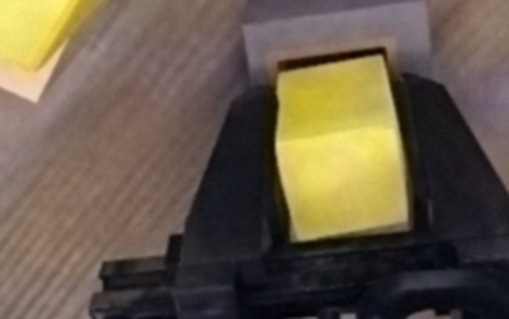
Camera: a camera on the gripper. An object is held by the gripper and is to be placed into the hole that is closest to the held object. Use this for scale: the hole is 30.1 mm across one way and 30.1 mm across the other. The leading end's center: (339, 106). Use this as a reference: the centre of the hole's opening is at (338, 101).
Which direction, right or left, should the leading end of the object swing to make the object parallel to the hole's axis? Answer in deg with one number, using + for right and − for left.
-1
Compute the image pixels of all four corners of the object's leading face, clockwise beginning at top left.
(277, 71), (382, 52), (397, 138), (299, 155)
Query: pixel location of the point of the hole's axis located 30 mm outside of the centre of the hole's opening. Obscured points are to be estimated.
(344, 169)
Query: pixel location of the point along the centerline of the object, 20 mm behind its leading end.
(343, 154)
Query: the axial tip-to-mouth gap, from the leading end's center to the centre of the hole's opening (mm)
1
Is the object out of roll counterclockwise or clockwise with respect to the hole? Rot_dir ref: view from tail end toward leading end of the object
counterclockwise
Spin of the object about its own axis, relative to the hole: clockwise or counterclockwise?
counterclockwise
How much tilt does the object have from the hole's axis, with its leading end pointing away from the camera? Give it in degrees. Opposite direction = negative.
-4
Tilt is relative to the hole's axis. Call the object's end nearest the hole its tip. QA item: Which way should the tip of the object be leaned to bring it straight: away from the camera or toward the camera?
The tip should be leaned 4° away from the camera.
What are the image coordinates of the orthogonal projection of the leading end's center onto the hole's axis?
(338, 104)
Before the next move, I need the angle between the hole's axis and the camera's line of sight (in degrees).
31
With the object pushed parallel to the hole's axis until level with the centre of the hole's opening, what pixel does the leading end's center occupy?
(339, 103)
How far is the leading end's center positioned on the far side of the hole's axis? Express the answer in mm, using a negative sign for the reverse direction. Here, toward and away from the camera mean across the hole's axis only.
1
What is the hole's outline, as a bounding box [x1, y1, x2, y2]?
[276, 46, 396, 154]
